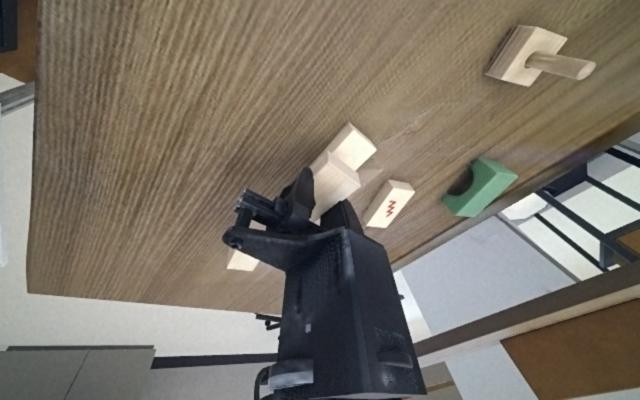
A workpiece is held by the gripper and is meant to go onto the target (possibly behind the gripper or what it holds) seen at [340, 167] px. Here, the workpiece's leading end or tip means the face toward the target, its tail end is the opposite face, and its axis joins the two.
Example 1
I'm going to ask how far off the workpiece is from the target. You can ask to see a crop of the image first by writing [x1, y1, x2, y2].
[180, 20, 430, 270]
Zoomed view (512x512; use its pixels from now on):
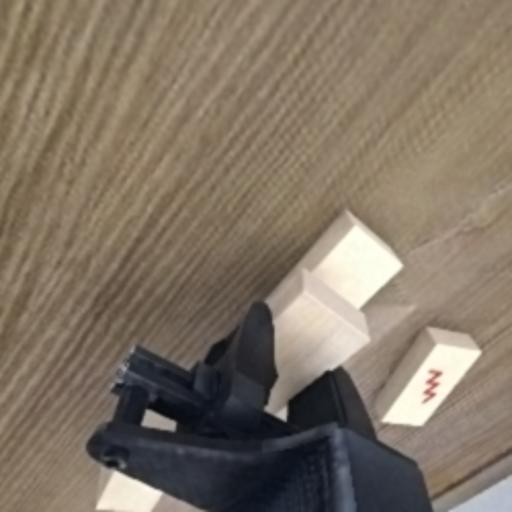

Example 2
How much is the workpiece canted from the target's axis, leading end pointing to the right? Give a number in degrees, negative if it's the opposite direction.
9

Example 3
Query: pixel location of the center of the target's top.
[327, 301]

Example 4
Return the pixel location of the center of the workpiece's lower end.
[279, 342]

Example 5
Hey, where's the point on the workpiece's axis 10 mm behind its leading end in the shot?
[279, 360]

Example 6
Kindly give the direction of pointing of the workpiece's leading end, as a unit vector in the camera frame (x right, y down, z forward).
[-0.01, -0.70, 0.71]

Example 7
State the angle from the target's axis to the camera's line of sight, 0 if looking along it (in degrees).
38°

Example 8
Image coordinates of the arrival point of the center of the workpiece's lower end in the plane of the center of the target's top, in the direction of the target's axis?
[271, 309]
